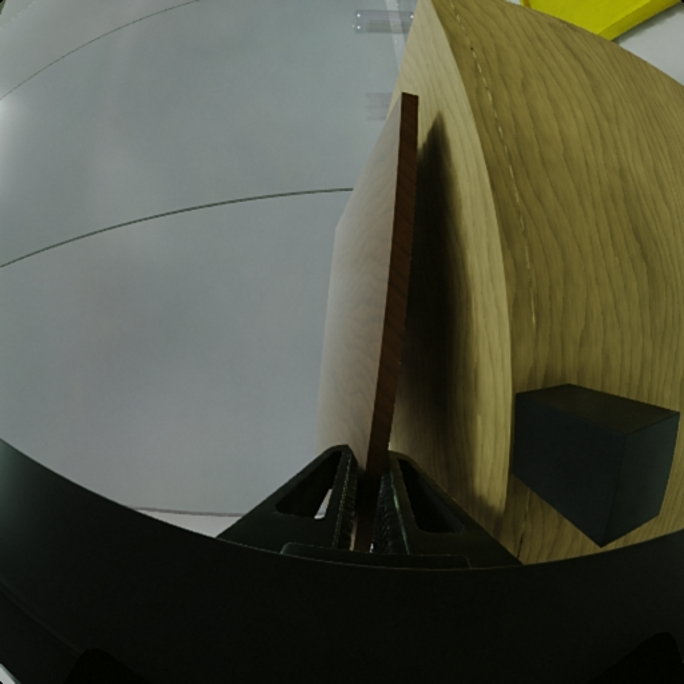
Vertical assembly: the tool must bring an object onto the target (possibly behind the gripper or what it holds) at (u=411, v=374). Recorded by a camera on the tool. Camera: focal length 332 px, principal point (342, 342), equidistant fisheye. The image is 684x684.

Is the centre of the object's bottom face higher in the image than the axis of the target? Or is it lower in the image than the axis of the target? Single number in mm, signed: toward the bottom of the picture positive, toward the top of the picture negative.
-15.1
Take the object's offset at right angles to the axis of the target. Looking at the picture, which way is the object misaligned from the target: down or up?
Up
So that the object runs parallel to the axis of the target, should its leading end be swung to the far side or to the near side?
near side
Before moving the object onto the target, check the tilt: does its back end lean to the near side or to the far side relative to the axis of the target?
near side
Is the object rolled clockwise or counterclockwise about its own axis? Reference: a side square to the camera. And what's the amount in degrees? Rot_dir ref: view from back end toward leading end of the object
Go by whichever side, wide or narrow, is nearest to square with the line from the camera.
clockwise, 4°
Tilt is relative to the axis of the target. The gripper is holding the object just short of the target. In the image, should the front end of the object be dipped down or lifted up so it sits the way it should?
up
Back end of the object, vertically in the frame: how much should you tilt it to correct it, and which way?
10°, down
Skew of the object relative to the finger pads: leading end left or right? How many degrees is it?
Unclear from this view: probably between 66° right and 95° right. A closer look or another angle would help.
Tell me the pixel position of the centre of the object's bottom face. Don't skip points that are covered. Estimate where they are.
(348, 347)
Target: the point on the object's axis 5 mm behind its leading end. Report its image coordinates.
(337, 346)
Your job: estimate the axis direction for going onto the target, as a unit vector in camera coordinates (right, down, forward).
[1.00, -0.09, 0.02]
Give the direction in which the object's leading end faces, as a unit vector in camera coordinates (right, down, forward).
[0.99, 0.10, 0.14]
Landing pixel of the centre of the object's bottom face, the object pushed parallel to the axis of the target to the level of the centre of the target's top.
(409, 342)
